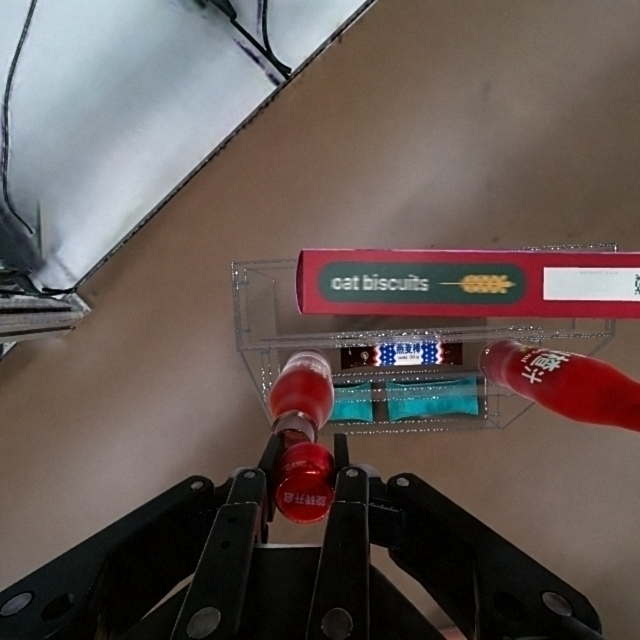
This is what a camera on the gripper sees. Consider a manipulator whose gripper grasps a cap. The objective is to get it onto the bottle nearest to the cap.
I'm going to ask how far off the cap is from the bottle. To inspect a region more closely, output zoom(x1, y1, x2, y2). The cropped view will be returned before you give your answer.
zoom(240, 370, 380, 510)
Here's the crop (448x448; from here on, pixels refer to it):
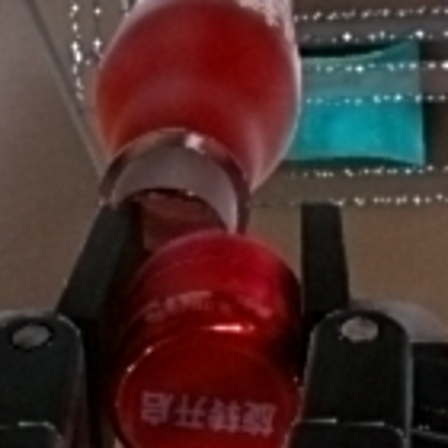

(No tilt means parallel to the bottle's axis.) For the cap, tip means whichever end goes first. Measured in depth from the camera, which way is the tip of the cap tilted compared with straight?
Toward the camera
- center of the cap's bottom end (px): [216, 313]
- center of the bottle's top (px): [163, 254]
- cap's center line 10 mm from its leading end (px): [212, 361]
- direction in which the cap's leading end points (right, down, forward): [0.01, -0.17, 0.99]
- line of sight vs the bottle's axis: 29.5°
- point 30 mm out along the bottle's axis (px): [136, 371]
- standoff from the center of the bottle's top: 14.6 mm
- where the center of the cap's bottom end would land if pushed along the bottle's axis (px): [221, 261]
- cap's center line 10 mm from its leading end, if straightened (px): [211, 355]
